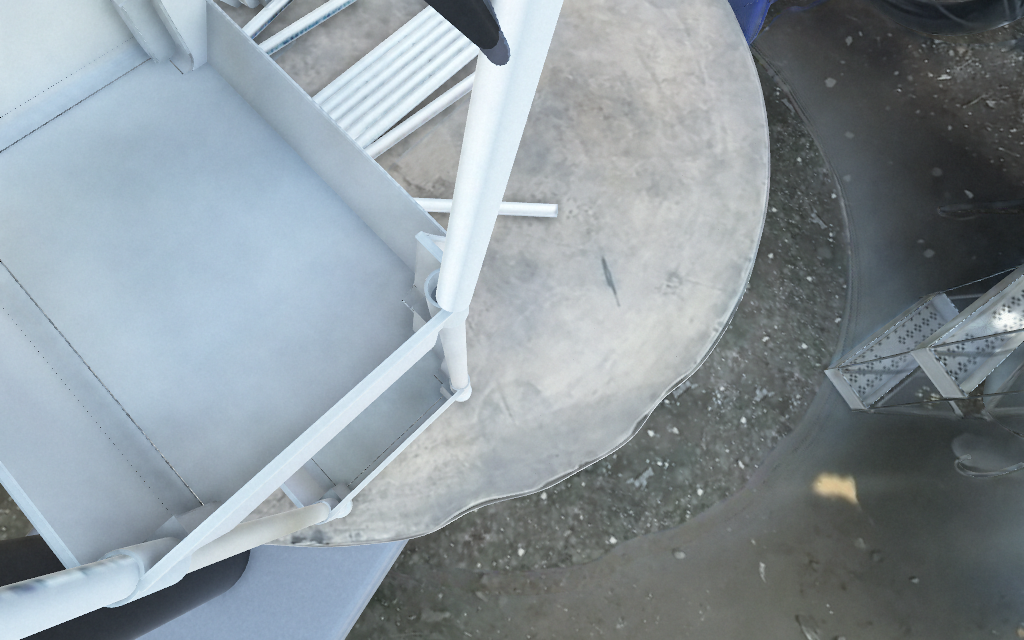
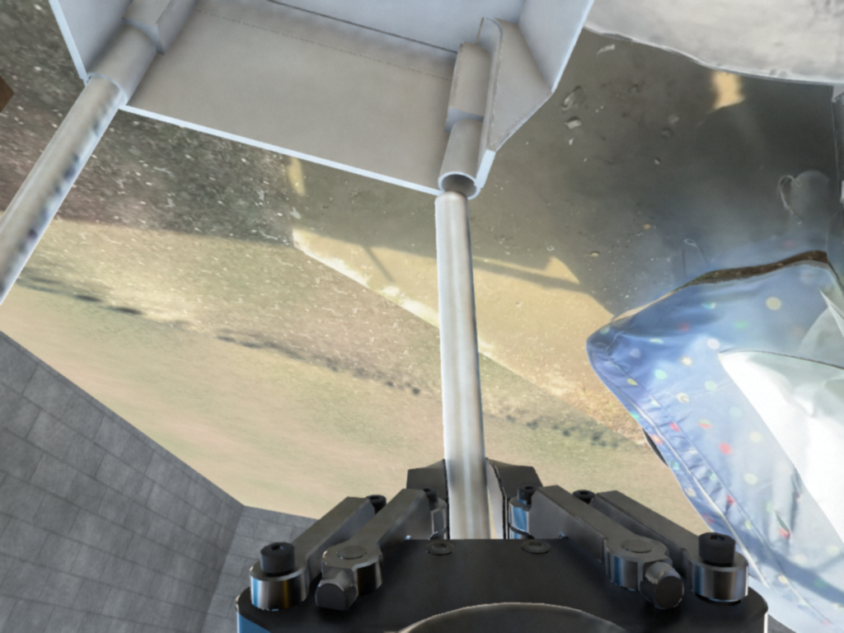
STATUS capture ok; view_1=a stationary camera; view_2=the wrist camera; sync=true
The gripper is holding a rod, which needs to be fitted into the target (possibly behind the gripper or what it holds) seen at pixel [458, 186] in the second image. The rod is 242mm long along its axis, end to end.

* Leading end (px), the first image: (453, 296)
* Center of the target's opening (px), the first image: (446, 287)
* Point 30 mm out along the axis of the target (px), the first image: (442, 260)
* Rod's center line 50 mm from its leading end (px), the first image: (471, 222)
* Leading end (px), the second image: (451, 201)
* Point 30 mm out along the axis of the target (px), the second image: (444, 243)
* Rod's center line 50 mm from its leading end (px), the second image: (456, 302)
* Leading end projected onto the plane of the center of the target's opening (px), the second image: (453, 194)
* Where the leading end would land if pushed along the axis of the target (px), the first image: (453, 299)

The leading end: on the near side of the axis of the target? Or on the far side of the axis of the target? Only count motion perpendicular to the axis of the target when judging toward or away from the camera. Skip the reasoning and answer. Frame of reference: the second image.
Far side

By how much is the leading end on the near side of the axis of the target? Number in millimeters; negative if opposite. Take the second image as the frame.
-5.9

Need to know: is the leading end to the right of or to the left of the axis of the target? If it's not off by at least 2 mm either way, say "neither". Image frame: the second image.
neither

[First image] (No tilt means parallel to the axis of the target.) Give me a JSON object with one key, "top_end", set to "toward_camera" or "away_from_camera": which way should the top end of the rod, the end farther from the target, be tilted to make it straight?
{"top_end": "toward_camera"}

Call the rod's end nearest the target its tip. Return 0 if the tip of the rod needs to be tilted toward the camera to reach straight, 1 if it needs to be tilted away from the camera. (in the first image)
1

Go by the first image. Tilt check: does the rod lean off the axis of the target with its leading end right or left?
Left

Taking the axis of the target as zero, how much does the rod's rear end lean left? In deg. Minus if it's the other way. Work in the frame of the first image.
-9.6

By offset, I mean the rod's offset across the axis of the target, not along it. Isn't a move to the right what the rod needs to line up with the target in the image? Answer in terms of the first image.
No

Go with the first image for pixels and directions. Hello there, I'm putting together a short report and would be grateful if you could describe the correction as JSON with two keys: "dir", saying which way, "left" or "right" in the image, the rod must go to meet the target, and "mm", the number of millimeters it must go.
{"dir": "left", "mm": 2.4}
